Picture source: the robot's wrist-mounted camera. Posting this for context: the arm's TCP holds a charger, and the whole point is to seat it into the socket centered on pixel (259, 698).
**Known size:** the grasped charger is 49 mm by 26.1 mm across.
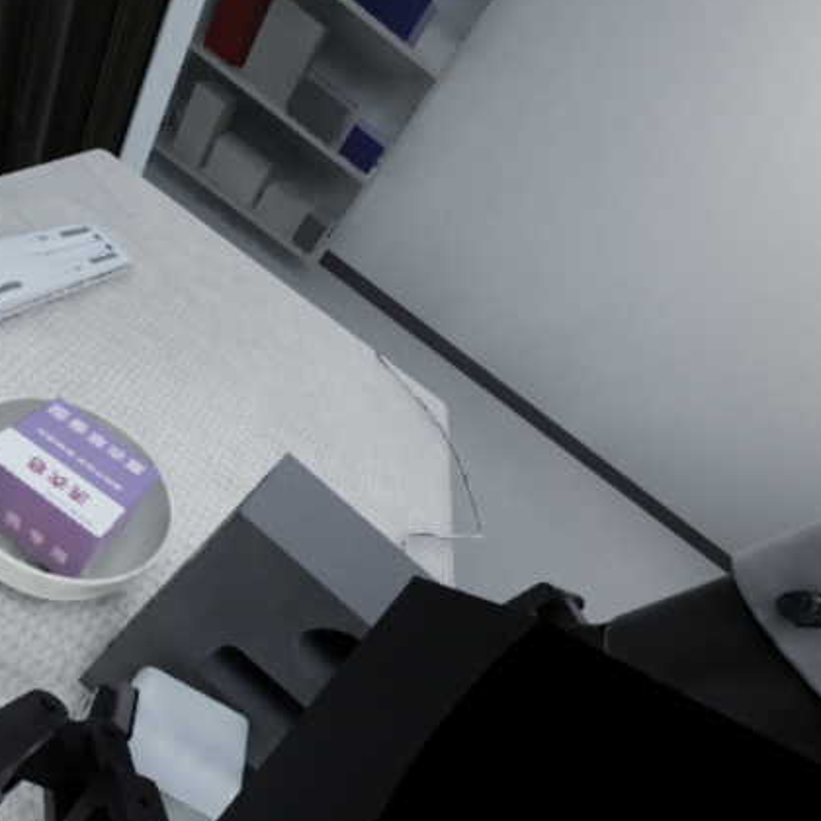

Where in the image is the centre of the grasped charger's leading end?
(184, 710)

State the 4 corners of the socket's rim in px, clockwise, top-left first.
(193, 666), (230, 640), (335, 734), (287, 750)

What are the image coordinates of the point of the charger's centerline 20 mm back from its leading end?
(174, 747)

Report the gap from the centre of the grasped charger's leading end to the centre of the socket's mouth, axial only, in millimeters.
9

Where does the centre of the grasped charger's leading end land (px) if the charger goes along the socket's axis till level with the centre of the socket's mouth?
(195, 694)

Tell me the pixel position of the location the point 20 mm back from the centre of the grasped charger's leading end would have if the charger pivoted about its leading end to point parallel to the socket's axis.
(160, 749)

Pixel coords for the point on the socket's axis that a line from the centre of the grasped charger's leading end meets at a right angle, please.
(250, 717)

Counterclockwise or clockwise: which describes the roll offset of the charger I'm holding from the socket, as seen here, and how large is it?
Counterclockwise, 10°.

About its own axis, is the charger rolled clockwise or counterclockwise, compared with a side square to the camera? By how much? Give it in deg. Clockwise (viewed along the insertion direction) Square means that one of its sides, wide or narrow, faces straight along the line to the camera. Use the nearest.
15 deg clockwise

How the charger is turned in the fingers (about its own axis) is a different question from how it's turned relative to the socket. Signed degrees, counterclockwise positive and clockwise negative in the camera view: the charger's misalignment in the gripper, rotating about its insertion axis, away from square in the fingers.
7°

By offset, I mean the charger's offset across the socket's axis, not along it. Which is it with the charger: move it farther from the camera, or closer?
Move it closer to the camera, 22 mm.

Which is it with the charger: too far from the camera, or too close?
Too far from the camera, 22 mm.

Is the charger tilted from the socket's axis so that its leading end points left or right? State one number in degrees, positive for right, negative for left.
-13

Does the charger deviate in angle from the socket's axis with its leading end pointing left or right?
Left

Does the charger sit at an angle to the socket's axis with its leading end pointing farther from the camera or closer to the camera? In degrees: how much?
15 deg farther

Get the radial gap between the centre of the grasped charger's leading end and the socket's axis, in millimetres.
31

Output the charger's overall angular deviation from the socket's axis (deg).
20
